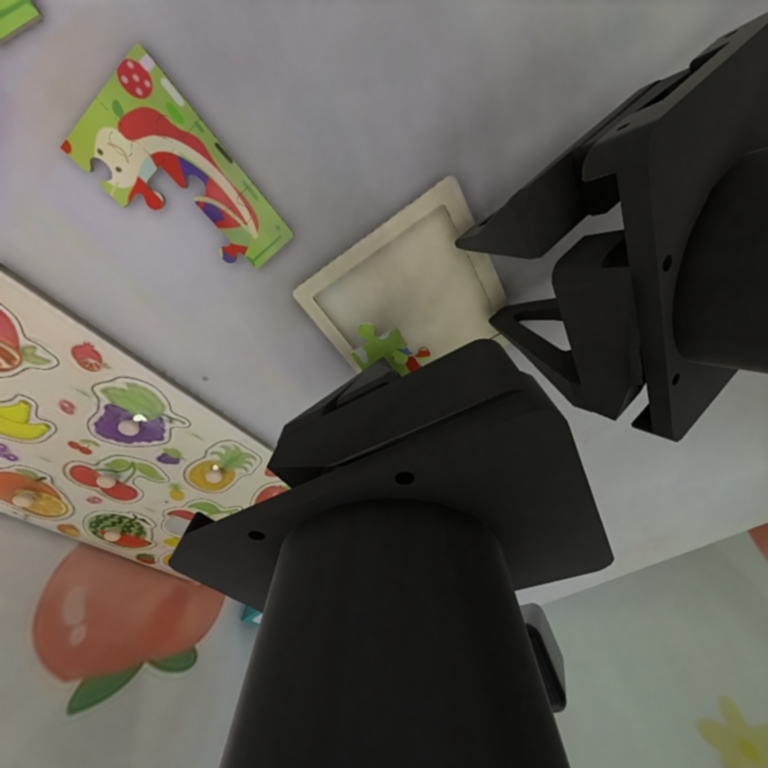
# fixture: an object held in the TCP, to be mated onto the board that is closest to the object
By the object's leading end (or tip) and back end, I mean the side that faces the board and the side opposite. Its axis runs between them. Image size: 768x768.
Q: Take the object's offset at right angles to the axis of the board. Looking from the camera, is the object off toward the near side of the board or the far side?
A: Far side
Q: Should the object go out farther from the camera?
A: No
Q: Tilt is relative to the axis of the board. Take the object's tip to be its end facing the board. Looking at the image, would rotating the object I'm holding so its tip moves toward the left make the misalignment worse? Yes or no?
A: No
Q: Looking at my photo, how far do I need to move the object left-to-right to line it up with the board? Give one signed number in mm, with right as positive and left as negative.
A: +22.4 mm
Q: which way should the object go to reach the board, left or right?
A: right
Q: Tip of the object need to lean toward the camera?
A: Yes
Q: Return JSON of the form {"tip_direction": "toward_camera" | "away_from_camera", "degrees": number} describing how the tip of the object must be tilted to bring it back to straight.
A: {"tip_direction": "toward_camera", "degrees": 5}
